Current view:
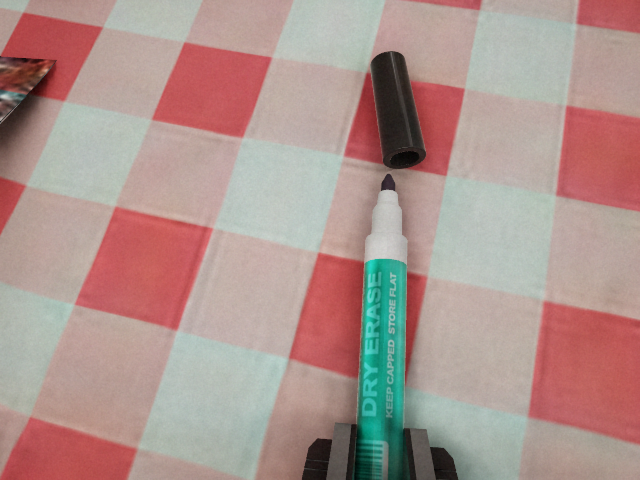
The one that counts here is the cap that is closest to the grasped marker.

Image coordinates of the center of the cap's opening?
(404, 158)
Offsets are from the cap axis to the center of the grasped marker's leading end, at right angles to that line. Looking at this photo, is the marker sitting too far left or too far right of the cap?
It's sitting too far left.
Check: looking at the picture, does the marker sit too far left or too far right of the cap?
Too far left
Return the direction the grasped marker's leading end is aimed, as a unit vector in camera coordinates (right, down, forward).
[0.08, -0.92, 0.38]
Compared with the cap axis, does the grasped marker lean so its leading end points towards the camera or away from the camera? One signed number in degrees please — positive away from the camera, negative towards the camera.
+4
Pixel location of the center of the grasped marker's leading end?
(388, 174)
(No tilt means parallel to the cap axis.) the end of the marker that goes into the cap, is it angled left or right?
right
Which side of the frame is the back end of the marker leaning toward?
Left
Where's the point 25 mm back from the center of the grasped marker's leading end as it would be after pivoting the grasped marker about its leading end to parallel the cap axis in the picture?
(398, 236)
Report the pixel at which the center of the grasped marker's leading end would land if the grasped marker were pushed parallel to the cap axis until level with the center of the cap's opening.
(386, 161)
